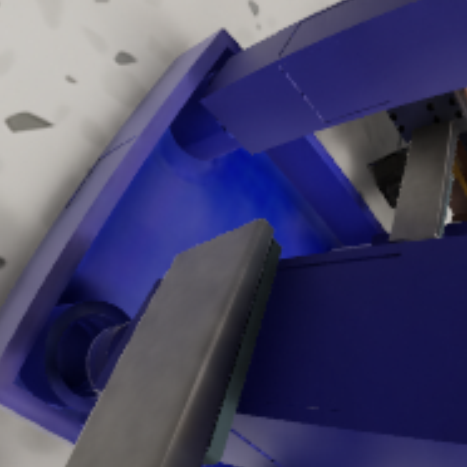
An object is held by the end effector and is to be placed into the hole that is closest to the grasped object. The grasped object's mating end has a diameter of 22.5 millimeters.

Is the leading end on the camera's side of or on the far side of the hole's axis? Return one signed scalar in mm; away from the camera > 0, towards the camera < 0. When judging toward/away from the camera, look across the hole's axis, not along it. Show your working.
Leading end at (117, 363), hole at (96, 356)
Gap along the axis ≈ 8.2 mm
Pushed straight in, it lands at (103, 363)
Its miss has a component of 7.6 px away from the camera
Scale that way ≈ 3.04 px/mm
Offset = 7.6 / 3.04 = 2.5 mm
So: 2.5
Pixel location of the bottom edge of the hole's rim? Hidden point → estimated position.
(95, 400)
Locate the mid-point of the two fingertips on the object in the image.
(280, 311)
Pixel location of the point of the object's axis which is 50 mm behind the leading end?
(242, 372)
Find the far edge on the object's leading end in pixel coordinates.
(148, 364)
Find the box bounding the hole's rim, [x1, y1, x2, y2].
[56, 313, 133, 400]
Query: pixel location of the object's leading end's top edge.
(119, 326)
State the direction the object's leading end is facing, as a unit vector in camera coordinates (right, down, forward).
[-0.67, -0.01, 0.74]
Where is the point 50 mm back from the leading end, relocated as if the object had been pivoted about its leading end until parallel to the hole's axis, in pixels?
(243, 369)
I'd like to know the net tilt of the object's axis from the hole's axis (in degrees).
1°
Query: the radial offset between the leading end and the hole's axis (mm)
3.1 mm
